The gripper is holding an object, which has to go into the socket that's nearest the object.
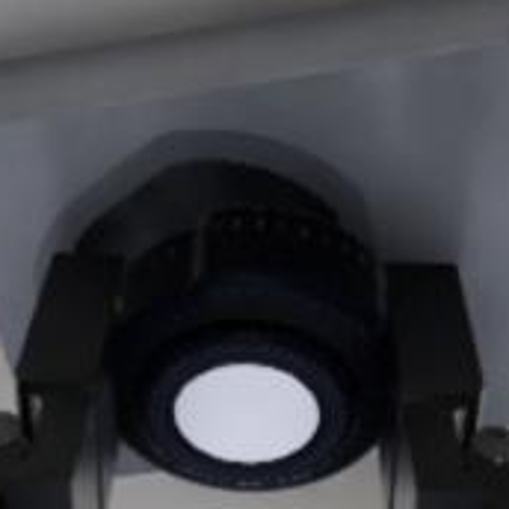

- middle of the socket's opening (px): (213, 294)
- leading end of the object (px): (253, 318)
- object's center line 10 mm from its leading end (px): (250, 392)
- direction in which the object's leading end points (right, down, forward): [0.04, -0.61, 0.79]
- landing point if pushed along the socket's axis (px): (254, 291)
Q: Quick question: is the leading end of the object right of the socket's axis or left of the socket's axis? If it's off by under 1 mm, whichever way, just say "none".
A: right
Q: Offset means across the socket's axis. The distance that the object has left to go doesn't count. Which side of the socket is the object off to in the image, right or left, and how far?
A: Right, 4.3 mm
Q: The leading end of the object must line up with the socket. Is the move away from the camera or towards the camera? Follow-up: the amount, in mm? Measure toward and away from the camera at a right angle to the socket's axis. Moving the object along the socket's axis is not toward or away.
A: away, 0.6 mm
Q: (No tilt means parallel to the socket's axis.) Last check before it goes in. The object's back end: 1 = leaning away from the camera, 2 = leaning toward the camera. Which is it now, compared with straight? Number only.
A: 1
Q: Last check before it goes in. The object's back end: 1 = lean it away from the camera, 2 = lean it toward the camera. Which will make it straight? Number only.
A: 2
